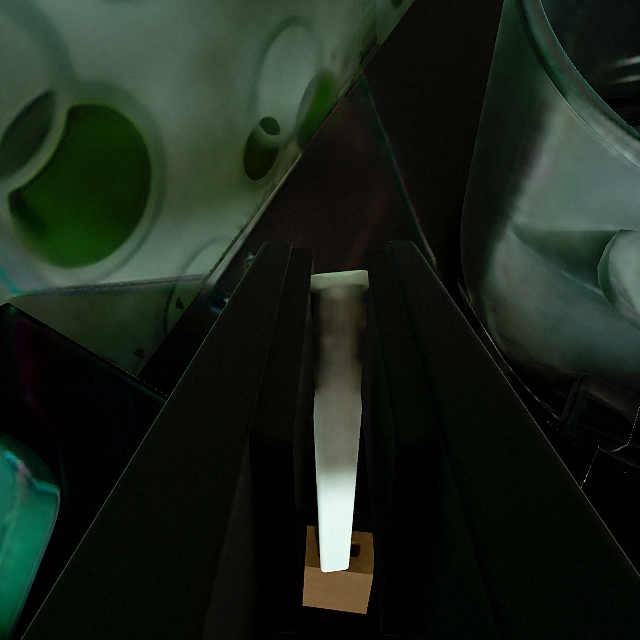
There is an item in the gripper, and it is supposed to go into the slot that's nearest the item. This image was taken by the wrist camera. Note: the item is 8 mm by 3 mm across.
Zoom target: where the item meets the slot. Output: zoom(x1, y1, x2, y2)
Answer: zoom(270, 490, 390, 610)
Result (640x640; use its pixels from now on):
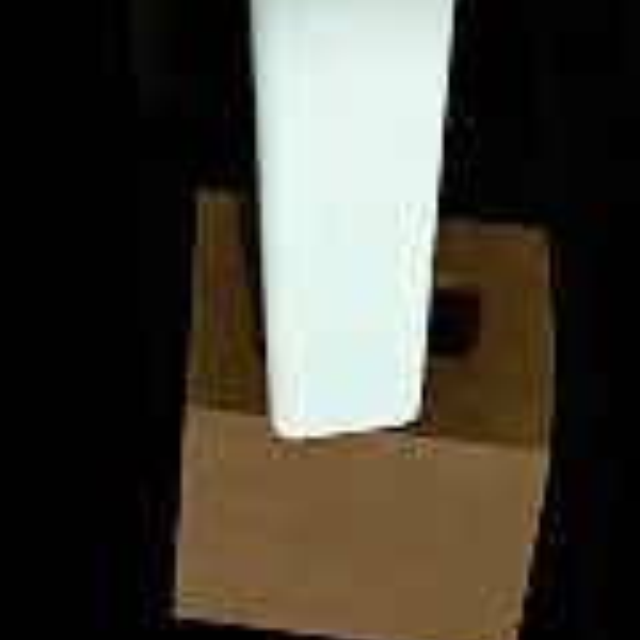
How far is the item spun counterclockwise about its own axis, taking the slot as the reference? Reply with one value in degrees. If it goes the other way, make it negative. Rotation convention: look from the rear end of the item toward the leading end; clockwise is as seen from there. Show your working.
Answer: Across its leading end, its midline runs from [269, 412] to [419, 391]
Matched to the slot, that would run from [269, 392] to [420, 410]
So it's rolled about 14° counterclockwise
Answer: 14
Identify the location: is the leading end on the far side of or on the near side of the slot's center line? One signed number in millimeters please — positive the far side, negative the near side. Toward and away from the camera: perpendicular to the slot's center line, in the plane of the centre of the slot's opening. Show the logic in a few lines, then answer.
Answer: Leading end at [344, 401], slot at [395, 309]
Gap along the axis ≈ 2.4 mm
Pushed straight in, it lands at [343, 420]
Its miss has a component of 115.7 px to the near side
Scale that way ≈ 18.87 px/mm
Offset = 115.7 / 18.87 = 6.1 mm
Answer: -6.1
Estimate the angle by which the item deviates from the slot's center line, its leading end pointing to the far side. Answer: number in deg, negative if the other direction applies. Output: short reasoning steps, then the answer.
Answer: Leading end at [344, 401]
30 mm back along its center line: [349, 183]
If it were straight, that would be at [360, 123]
The difference has a component of 59.1 px to the near side
At about 21.5 px/mm, that's 59.1 / 21.5 = 2.7 mm
Its rear end leans asin(2.7 / 30) = 5° that way, so its leading end points to the far side
Answer: 5
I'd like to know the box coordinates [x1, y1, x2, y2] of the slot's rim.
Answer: [308, 262, 483, 358]
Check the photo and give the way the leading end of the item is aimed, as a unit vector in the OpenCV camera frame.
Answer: [0.02, 0.68, 0.73]
